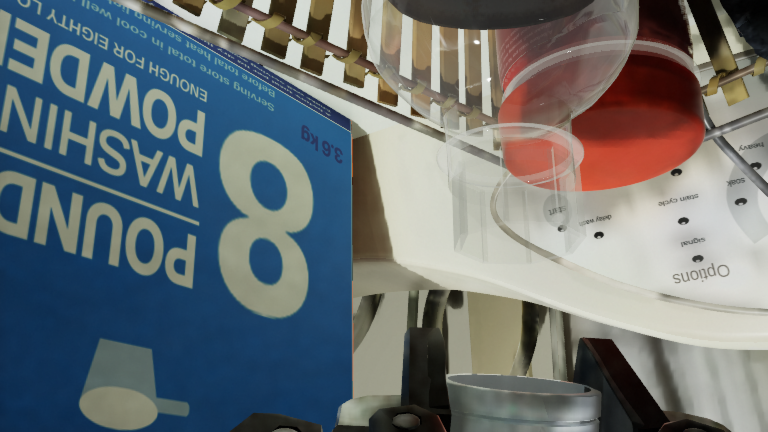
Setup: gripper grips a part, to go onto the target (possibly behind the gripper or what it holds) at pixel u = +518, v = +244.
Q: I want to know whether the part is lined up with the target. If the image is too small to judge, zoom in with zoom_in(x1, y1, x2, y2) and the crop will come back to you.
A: zoom_in(360, 132, 660, 432)
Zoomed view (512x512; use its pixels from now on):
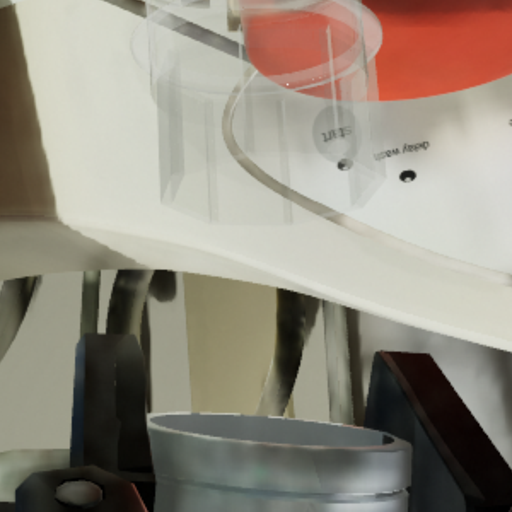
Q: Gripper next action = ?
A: Swing the part's back end 7° right and 16° towards the camera, pivoting on its leading end. Shift the part 1.7 mm right and 2.6 mm towards the camera. Then slide it straight on.
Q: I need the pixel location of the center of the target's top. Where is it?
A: [269, 191]
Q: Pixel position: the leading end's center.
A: [269, 428]
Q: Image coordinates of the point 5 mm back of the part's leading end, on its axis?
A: [267, 474]
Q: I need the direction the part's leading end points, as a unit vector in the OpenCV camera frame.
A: [0.07, -0.99, 0.09]
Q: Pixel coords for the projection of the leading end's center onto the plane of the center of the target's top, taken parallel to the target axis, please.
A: [255, 200]
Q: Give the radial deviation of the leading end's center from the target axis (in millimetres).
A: 3.1
